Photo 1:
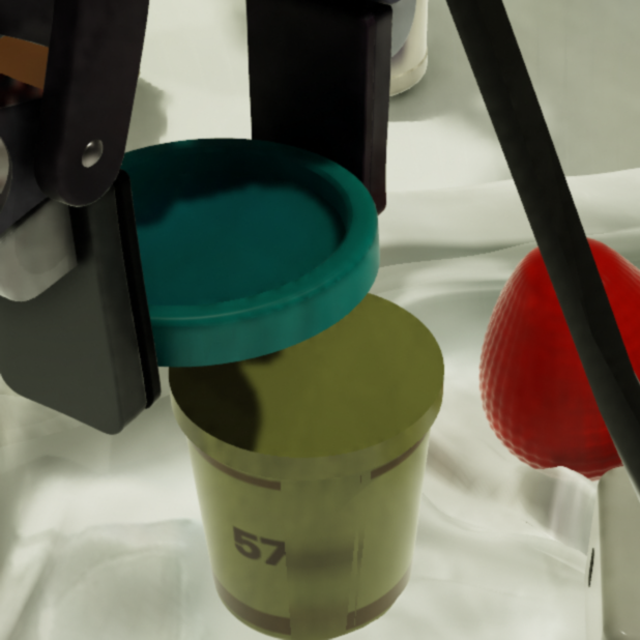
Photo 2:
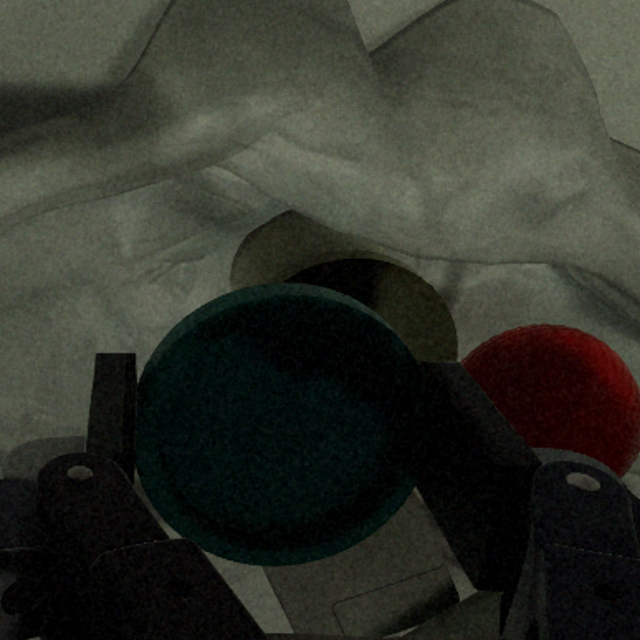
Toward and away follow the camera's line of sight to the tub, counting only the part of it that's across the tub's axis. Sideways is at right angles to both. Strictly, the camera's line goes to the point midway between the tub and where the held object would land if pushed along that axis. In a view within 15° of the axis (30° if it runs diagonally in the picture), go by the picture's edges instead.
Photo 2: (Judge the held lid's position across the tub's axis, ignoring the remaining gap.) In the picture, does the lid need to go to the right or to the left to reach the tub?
It needs to go to the right.
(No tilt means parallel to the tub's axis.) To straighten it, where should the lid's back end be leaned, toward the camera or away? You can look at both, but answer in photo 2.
It should be leaned away from the camera.
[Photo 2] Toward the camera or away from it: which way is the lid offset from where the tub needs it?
Toward
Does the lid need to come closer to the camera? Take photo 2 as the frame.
No.
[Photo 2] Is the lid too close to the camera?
Yes.
